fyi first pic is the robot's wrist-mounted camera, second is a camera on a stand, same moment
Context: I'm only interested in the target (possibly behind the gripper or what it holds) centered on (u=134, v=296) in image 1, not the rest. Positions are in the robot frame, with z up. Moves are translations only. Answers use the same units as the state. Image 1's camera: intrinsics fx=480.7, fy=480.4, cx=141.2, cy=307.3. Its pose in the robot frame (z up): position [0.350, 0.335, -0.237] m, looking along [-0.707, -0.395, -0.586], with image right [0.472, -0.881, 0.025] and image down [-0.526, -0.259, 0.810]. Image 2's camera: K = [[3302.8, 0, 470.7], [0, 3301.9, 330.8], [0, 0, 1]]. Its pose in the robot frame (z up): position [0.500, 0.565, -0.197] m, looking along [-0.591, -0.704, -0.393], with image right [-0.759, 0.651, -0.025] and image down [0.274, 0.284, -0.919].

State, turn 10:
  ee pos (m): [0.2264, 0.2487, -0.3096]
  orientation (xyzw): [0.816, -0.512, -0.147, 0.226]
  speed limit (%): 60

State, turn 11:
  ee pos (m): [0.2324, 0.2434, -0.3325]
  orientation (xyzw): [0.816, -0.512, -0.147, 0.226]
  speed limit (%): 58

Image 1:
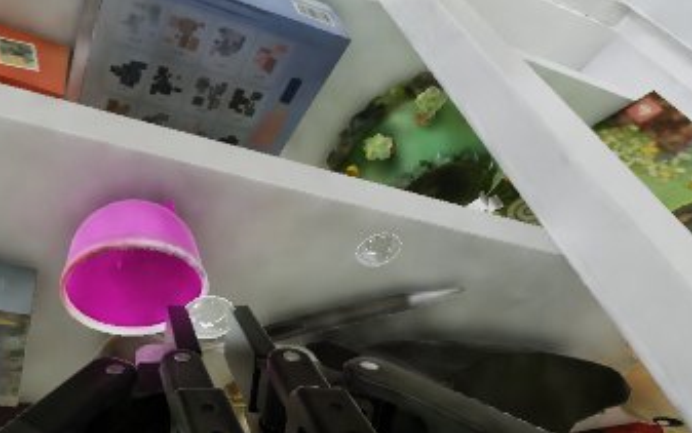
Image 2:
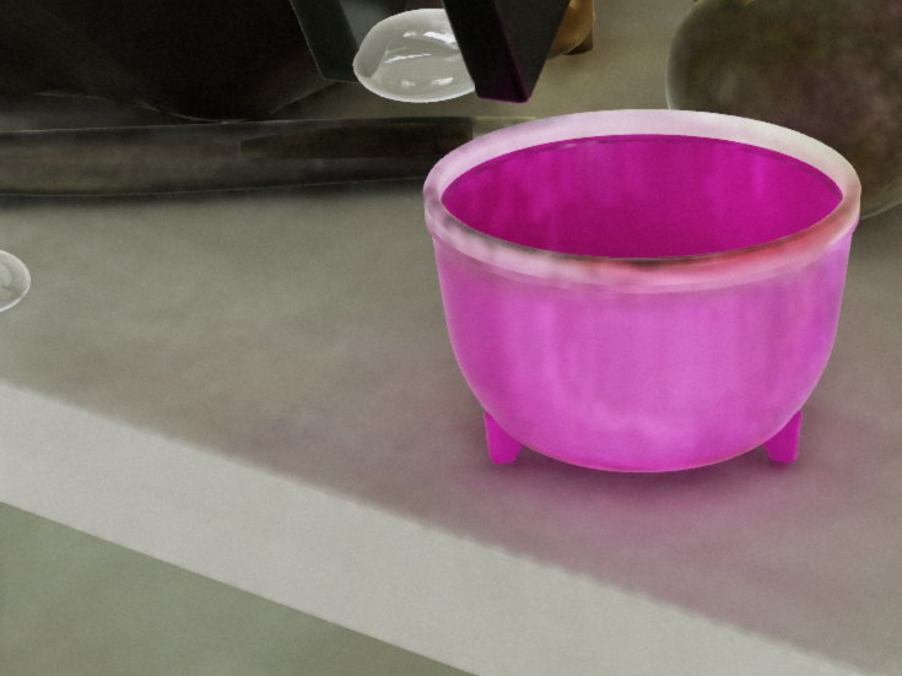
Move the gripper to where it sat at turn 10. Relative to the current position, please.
[-0.0060, 0.0053, 0.0229]
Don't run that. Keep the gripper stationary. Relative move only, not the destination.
[0.0000, 0.0000, 0.0000]
